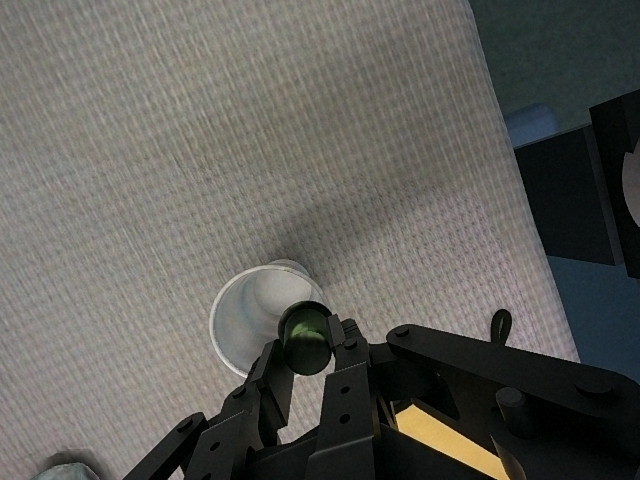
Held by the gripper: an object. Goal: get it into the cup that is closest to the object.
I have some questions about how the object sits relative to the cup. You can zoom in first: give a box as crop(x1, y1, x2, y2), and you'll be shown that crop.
crop(160, 180, 460, 480)
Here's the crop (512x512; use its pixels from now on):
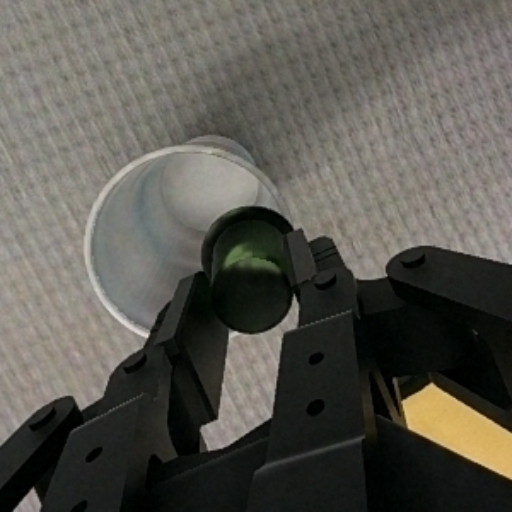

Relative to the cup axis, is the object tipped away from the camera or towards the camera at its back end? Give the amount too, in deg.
away, 0.2°

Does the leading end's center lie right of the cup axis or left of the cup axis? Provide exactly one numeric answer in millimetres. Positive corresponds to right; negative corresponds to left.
21
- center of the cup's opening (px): (190, 248)
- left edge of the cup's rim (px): (91, 235)
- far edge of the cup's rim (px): (176, 341)
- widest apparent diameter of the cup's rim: 196 px
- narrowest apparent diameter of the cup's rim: 187 px
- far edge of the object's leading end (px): (243, 300)
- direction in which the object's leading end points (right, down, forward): [-0.06, -0.09, 0.99]
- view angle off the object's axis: 24.1°
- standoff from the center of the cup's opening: 4 mm
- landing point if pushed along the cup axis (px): (251, 248)
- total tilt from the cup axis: 0.5°
